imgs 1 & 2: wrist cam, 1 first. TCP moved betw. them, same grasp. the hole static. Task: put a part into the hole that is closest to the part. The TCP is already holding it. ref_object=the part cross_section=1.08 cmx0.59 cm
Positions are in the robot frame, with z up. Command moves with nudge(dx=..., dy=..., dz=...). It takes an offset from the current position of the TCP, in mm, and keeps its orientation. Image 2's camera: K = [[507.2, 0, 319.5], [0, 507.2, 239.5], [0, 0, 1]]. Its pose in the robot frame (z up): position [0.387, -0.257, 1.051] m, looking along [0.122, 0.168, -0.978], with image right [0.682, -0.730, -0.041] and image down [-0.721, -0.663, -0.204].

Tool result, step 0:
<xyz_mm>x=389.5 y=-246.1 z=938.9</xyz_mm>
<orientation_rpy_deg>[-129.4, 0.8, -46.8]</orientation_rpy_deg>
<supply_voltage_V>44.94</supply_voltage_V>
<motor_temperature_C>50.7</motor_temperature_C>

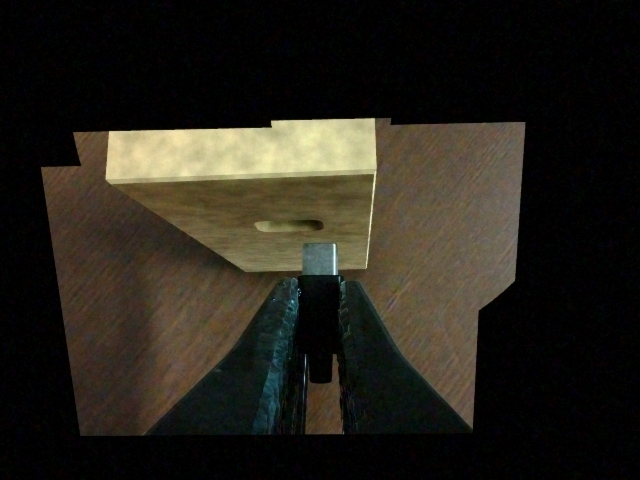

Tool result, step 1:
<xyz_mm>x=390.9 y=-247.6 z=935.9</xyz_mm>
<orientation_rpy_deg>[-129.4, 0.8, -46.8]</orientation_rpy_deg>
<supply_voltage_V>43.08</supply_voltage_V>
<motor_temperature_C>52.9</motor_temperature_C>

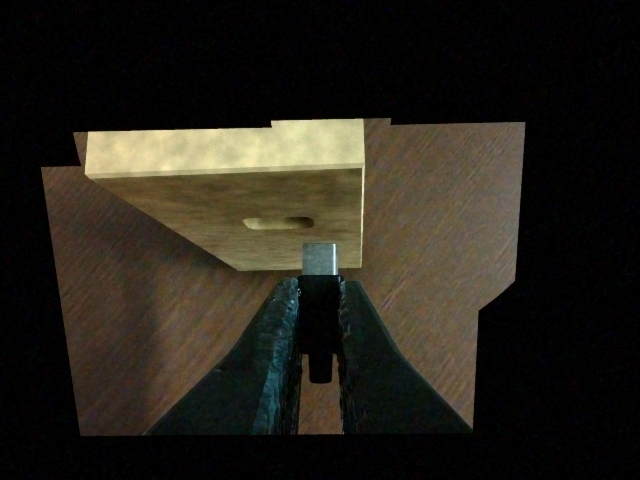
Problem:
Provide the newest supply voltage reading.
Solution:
43.08 V
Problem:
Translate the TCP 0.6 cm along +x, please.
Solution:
nudge(dx=6.0, dy=0.0, dz=0.0)
